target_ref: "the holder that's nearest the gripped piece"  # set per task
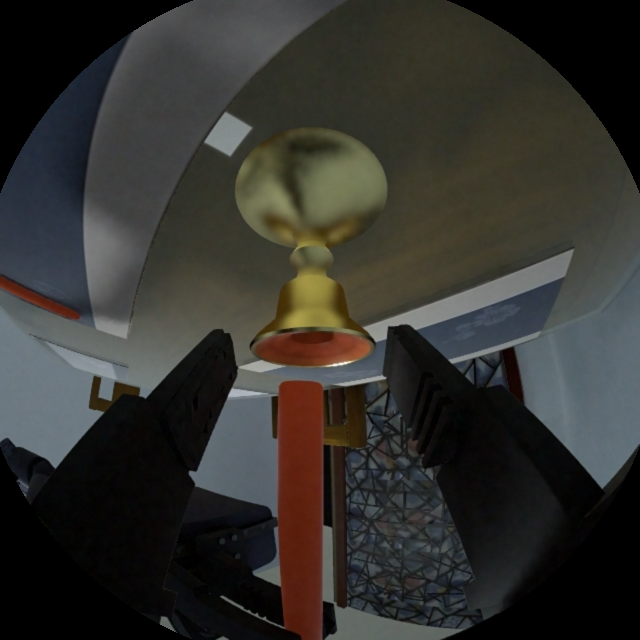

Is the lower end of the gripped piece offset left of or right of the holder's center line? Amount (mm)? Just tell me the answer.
3 mm left
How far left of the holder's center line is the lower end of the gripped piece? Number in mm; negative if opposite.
3
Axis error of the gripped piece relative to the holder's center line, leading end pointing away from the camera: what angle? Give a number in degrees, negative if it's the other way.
0
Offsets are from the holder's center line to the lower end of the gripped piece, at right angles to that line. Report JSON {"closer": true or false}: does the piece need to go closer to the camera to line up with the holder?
{"closer": false}
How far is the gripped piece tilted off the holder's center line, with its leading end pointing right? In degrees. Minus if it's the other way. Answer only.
2
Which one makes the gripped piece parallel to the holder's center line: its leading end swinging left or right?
left
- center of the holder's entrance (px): (312, 353)
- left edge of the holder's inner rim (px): (258, 353)
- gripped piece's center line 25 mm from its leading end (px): (300, 478)
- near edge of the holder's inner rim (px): (314, 333)
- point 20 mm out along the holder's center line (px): (314, 426)
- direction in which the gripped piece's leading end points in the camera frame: [0.00, -0.91, 0.42]
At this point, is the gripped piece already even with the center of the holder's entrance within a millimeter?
no
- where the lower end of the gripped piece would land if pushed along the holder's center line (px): (300, 352)
